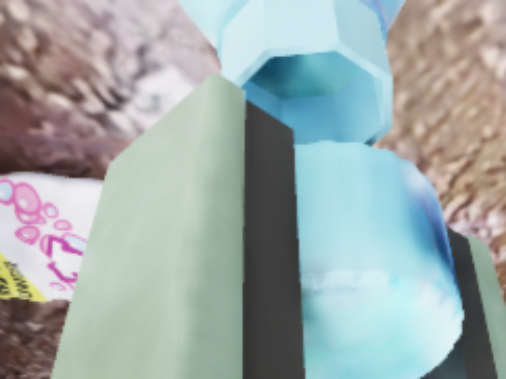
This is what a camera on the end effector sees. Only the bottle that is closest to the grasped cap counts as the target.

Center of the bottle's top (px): [309, 112]
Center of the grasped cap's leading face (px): [320, 222]
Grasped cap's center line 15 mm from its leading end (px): [330, 319]
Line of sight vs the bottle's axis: 42°
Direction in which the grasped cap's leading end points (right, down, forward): [-0.06, -0.64, 0.77]
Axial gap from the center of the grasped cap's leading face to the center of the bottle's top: 18.7 mm
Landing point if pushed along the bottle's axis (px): [310, 126]
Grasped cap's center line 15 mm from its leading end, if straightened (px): [330, 318]
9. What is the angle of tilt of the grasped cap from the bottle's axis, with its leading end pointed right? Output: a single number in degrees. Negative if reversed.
0
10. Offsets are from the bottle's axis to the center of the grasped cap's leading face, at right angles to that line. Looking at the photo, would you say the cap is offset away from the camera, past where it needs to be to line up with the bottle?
Yes
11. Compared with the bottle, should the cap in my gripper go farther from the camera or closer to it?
It should go closer to the camera.
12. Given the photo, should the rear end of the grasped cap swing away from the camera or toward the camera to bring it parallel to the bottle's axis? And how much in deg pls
Toward, 1°
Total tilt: 1°
